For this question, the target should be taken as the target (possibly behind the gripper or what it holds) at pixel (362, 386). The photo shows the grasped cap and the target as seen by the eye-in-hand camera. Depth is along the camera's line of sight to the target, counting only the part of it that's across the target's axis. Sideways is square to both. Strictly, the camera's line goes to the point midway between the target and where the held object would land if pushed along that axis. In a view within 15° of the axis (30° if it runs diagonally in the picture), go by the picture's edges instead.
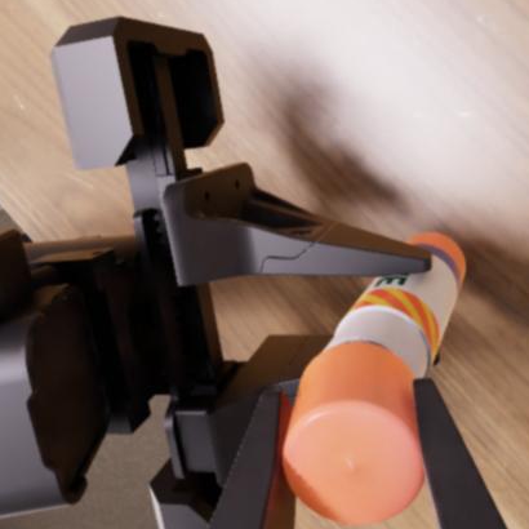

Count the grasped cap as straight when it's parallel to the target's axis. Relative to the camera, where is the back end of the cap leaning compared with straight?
Toward the camera

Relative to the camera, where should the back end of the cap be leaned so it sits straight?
Away from the camera

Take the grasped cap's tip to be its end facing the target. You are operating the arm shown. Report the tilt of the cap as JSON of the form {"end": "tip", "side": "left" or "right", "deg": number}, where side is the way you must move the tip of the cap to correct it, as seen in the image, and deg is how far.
{"end": "tip", "side": "right", "deg": 12.5}

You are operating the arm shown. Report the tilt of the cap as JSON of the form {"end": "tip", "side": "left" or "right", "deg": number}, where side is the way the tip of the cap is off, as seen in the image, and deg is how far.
{"end": "tip", "side": "left", "deg": 12.5}
